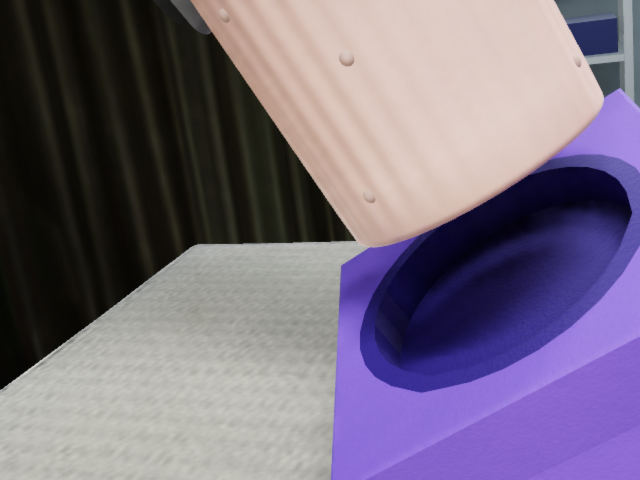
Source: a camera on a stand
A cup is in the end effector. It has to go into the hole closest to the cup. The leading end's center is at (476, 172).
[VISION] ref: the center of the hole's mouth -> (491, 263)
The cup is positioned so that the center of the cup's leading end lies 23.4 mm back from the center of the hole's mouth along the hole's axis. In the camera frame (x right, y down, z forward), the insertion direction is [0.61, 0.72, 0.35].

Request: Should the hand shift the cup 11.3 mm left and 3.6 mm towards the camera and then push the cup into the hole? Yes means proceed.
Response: No. Swing the cup's back end 5° left and 12° towards the camera, pivoting on its leading end. Then make that move, and slide it straight in.
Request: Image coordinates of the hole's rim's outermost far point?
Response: (457, 212)
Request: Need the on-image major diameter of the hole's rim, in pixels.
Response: 293 px
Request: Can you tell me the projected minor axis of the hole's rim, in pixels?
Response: 145 px
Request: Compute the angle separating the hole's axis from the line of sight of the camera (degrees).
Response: 61°
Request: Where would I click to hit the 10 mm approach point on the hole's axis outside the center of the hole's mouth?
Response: (472, 237)
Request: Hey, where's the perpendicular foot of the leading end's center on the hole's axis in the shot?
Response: (445, 201)
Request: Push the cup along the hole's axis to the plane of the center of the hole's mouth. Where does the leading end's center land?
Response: (521, 234)
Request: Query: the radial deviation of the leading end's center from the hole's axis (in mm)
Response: 11.8 mm
